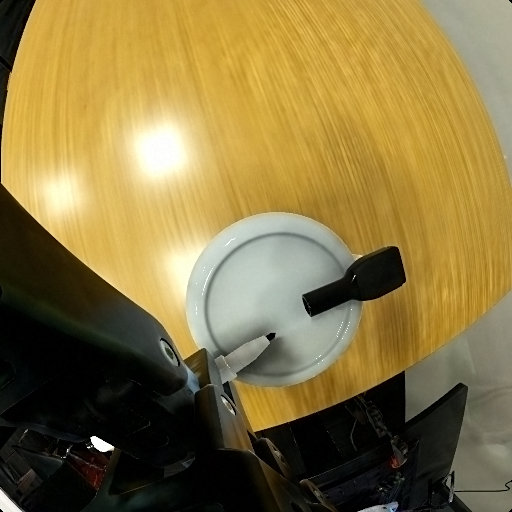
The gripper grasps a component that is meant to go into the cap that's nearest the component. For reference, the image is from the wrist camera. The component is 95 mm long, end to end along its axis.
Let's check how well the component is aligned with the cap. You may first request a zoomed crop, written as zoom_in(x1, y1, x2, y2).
zoom_in(160, 240, 360, 440)
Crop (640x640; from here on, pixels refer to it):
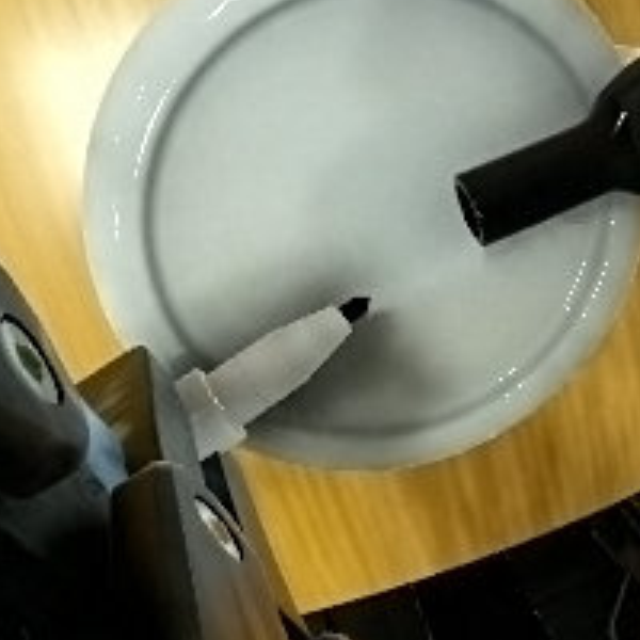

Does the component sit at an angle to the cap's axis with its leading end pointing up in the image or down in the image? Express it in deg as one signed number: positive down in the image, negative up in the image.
-16

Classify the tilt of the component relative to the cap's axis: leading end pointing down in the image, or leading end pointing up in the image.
up

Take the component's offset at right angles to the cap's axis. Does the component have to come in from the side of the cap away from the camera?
No

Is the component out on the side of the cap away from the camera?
No

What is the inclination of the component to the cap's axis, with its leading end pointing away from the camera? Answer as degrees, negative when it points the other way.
6

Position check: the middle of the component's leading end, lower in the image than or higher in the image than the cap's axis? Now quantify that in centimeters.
lower, 0.52 cm
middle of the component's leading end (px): (370, 297)
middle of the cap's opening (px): (468, 211)
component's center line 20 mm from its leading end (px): (229, 397)
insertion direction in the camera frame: [0.94, -0.35, 0.06]
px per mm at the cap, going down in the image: 8.0
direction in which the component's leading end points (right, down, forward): [0.81, -0.54, 0.23]

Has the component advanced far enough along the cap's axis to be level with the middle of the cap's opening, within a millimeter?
no
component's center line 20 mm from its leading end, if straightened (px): (209, 355)
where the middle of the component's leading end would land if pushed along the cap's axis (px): (491, 248)
